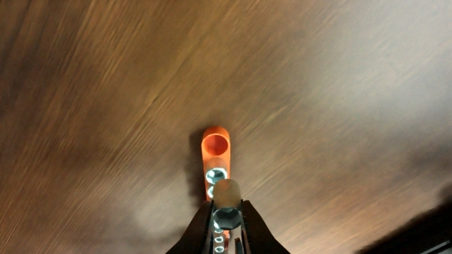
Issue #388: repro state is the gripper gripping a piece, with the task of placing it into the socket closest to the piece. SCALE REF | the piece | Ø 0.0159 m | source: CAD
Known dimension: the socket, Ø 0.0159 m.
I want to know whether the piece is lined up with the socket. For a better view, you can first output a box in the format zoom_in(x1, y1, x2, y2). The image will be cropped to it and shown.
zoom_in(160, 100, 300, 240)
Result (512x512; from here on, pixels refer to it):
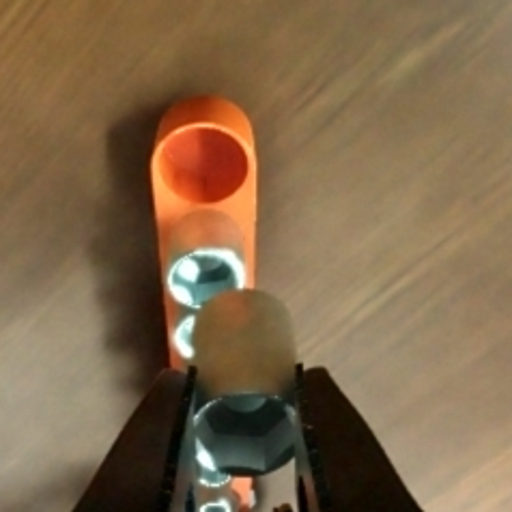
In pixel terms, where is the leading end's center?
[243, 327]
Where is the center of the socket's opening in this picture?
[203, 166]
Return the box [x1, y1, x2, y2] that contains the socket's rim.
[158, 127, 247, 203]
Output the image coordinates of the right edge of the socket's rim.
[248, 166]
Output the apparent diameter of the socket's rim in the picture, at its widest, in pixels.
89 px
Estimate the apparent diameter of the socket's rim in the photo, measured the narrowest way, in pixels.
75 px
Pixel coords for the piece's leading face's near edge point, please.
[243, 285]
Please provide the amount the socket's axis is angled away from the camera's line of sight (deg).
32°
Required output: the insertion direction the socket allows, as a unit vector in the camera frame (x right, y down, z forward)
[-0.02, -0.45, 0.89]
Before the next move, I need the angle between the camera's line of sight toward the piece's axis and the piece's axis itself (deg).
40°
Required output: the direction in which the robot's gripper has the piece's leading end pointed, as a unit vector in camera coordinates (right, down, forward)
[-0.02, -0.37, 0.93]
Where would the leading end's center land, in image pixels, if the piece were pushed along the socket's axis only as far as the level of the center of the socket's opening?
[239, 229]
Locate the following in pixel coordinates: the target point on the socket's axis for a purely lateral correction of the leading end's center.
[198, 256]
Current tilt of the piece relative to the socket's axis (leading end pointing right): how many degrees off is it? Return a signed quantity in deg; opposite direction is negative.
0
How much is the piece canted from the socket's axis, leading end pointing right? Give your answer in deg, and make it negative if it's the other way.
0
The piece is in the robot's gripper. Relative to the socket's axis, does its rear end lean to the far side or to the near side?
Near side
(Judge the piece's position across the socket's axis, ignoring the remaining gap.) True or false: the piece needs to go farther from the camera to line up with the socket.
False
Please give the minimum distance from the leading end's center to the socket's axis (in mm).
15.5 mm
